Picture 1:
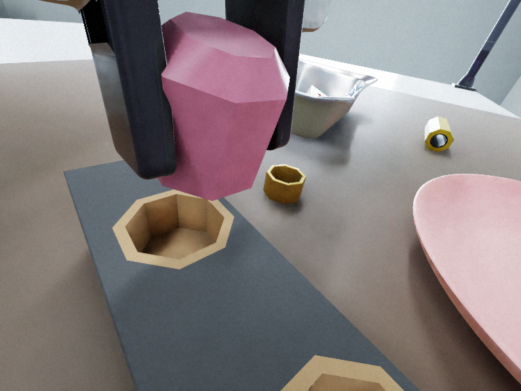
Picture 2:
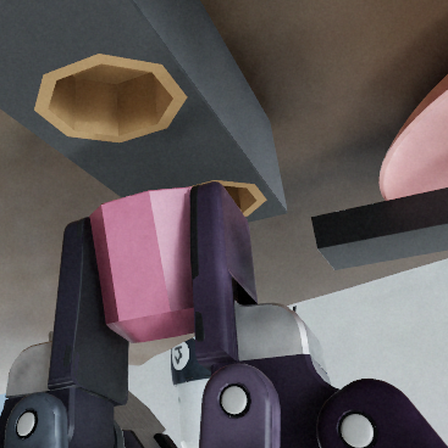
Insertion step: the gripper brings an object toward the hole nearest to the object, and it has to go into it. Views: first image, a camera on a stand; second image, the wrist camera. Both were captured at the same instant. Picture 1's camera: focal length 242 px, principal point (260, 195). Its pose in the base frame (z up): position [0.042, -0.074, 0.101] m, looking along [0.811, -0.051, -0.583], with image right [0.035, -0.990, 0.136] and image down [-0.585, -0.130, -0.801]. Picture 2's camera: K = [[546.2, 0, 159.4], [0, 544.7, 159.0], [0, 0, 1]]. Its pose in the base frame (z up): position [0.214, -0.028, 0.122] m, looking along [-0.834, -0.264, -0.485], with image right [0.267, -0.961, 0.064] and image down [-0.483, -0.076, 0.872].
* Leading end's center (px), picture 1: (205, 158)
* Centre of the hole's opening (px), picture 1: (177, 221)
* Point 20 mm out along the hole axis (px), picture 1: (173, 170)
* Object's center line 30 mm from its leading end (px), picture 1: (227, 34)
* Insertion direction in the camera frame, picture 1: [-0.14, 0.80, 0.58]
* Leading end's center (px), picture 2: (151, 204)
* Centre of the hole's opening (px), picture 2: (110, 103)
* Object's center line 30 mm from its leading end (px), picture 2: (175, 335)
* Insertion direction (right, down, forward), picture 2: [-0.06, -0.87, 0.48]
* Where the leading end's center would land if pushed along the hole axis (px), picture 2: (145, 111)
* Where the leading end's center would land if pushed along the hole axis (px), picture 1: (205, 229)
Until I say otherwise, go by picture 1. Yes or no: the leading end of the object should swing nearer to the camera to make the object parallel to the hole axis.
Yes
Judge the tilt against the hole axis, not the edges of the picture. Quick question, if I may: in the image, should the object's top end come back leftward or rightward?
It should come back 6° leftward.
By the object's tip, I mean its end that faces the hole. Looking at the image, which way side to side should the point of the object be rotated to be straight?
Right
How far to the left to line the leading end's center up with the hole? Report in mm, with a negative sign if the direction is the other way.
9
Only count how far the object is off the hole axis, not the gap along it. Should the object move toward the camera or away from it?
away
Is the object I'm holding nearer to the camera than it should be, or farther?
It's nearer than it should be.
